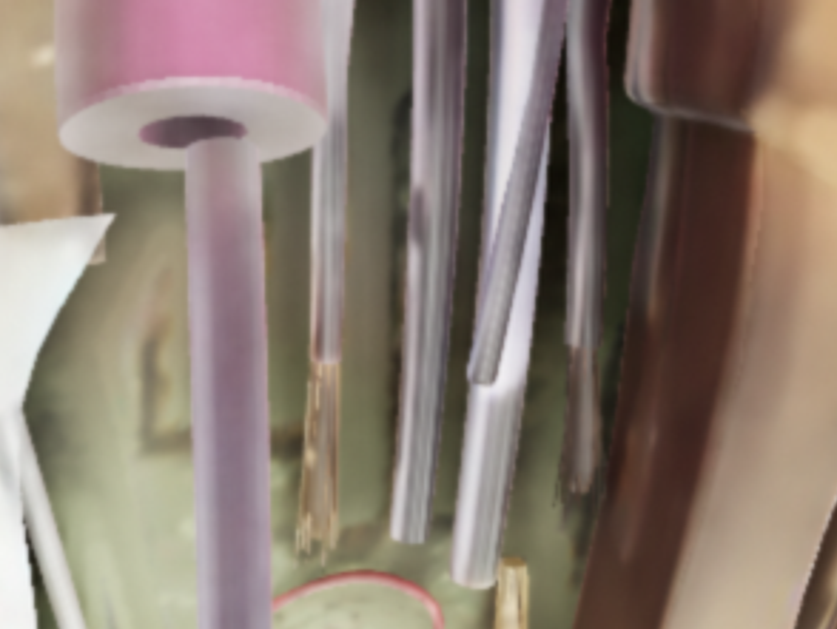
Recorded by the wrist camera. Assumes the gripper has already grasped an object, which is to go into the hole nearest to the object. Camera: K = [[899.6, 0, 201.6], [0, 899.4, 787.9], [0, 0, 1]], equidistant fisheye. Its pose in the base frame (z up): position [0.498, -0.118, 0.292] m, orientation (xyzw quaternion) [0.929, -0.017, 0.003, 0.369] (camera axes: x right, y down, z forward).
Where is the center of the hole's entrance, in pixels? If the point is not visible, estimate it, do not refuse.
(192, 133)
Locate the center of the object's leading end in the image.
(222, 149)
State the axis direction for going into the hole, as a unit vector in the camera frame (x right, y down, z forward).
[-0.03, -0.93, -0.38]
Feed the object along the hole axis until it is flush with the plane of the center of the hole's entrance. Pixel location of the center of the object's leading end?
(221, 124)
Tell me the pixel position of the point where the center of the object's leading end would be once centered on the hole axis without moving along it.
(193, 157)
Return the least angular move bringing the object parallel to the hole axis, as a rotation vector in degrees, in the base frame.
[1, 0, 0]
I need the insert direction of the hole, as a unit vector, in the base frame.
[0.00, 0.93, -0.36]
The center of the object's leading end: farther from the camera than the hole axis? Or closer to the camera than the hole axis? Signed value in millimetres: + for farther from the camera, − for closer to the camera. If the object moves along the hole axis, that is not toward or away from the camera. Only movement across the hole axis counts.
-2
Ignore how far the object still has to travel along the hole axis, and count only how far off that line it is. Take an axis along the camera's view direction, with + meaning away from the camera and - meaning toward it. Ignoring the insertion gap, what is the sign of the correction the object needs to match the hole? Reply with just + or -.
+
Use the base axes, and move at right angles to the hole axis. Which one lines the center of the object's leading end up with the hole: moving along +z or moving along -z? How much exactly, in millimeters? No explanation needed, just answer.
2 mm -z
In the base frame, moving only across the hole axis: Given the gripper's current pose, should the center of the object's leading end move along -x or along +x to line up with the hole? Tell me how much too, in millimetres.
2 mm -x
